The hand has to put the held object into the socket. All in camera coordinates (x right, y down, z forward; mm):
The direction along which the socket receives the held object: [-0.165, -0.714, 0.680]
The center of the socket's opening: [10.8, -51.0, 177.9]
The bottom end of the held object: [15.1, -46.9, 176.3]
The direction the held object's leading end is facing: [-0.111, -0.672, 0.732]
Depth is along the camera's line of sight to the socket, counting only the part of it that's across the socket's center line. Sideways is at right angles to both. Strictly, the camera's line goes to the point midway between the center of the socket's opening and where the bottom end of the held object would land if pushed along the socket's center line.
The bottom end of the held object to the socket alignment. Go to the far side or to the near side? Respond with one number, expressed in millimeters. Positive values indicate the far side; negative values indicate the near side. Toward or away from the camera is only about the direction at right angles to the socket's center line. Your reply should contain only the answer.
-2.9
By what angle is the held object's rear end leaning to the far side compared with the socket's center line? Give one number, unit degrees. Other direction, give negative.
-5
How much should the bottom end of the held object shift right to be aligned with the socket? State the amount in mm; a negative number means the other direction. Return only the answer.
-2.6
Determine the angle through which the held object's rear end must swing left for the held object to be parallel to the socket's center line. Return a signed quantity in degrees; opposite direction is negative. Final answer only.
-1
